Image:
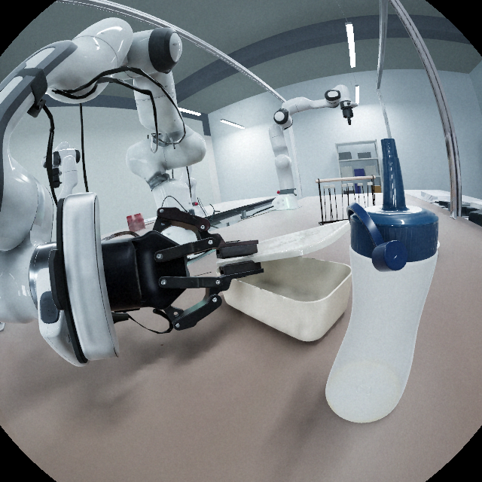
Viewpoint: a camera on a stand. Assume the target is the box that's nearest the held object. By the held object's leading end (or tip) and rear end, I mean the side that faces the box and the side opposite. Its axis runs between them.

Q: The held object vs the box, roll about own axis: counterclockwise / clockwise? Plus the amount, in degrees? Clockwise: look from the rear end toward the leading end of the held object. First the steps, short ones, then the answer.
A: Across its leading end, its midline runs from [237, 255] to [344, 233]
Matched to the box, that would run from [239, 254] to [343, 234]
So it's rolled about 3° counterclockwise
Final answer: 3° counterclockwise

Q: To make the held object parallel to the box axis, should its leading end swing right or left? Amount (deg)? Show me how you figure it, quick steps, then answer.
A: Leading end at [279, 247]
10 mm back along its center line: [277, 240]
If it were straight, that would be at [279, 240]
The difference has a component of 1.5 px left
At about 0.72 px/mm, that's 1.5 / 0.72 = 2.1 mm
Its rear end leans asin(2.1 / 10) = 12° that way, so its leading end points right
Final answer: 12° left

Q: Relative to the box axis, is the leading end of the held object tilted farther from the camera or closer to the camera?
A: closer

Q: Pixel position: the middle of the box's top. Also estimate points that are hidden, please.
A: [278, 269]

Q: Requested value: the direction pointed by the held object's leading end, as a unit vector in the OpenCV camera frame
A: [0.34, 0.94, 0.06]

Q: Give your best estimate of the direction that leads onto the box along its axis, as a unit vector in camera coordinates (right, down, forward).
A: [0.15, 0.96, 0.24]

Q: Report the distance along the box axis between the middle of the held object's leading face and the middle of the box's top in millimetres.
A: 29.2 mm

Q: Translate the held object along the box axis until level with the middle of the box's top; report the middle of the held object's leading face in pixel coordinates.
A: [281, 266]
